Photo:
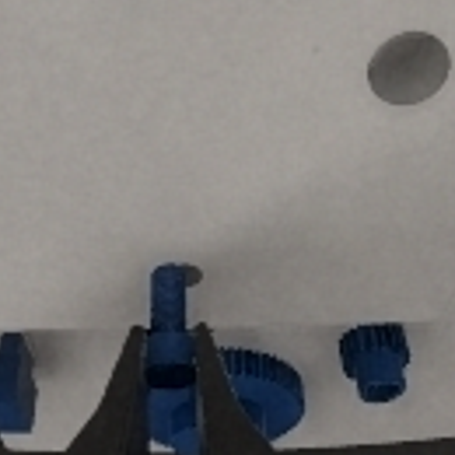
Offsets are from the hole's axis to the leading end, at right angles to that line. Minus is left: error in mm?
-3.8 mm
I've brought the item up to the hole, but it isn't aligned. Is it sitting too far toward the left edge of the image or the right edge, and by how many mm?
The left edge, 3.8 mm
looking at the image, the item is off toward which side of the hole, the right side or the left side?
the left side
